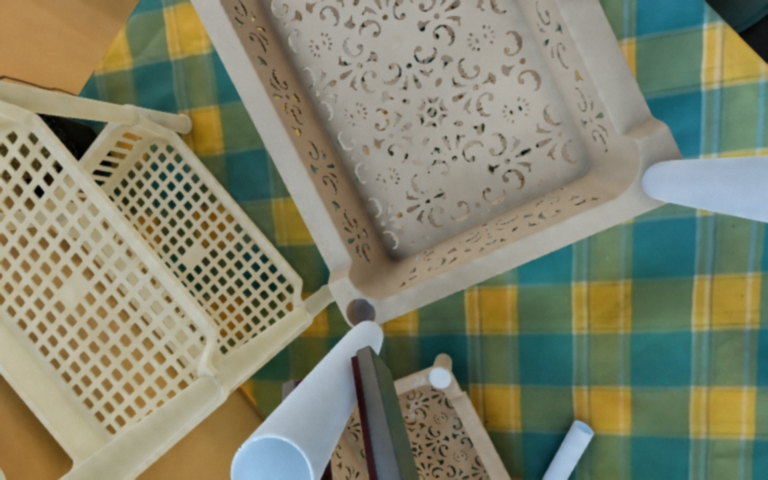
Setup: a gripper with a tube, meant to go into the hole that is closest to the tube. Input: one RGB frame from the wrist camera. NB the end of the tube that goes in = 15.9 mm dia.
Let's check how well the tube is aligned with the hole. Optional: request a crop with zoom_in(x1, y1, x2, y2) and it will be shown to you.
zoom_in(290, 290, 430, 430)
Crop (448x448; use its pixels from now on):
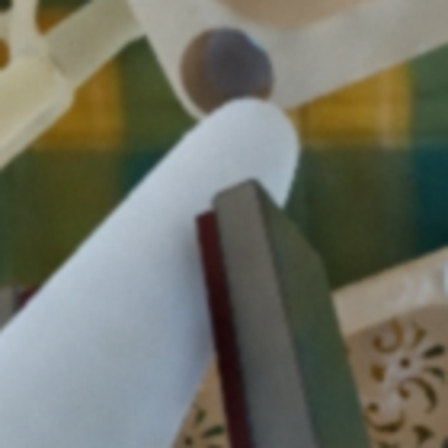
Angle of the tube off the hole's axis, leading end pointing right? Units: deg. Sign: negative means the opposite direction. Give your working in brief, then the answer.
Leading end at (250,146)
50 mm back along its center line: (180,250)
If it were straight, that would be at (135,310)
The difference has a component of 43.6 px right
At about 8.19 px/mm, that's 43.6 / 8.19 = 5.3 mm
Its tail end leans asin(5.3 / 50) = 6° that way, so its leading end points left
=> -6
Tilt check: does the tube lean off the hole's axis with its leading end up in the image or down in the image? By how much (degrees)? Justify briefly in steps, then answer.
Leading end at (250,146)
50 mm back along its center line: (180,250)
If it were straight, that would be at (135,310)
The difference has a component of 61.4 px up in the image
At about 7.99 px/mm, that's 61.4 / 7.99 = 7.7 mm
Its tail end leans asin(7.7 / 50) = 9° that way, so its leading end points down in the image
=> Down, 9 degrees
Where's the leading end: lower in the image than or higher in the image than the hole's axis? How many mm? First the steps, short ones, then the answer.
Leading end at (250,146), hole at (226,74)
Gap along the axis ≈ 16.8 mm
Pushed straight in, it lands at (277,108)
Its miss has a component of 29.4 px down in the image
Scale that way ≈ 5.75 px/mm
Offset = 29.4 / 5.75 = 5.1 mm
=> Lower, 5.1 mm
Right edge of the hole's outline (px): (274,78)
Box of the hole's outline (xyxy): [179, 27, 274, 120]
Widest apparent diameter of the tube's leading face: 100 px
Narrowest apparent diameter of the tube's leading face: 96 px
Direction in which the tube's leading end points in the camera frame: [0.12, -0.01, 0.99]
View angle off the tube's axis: 16 degrees
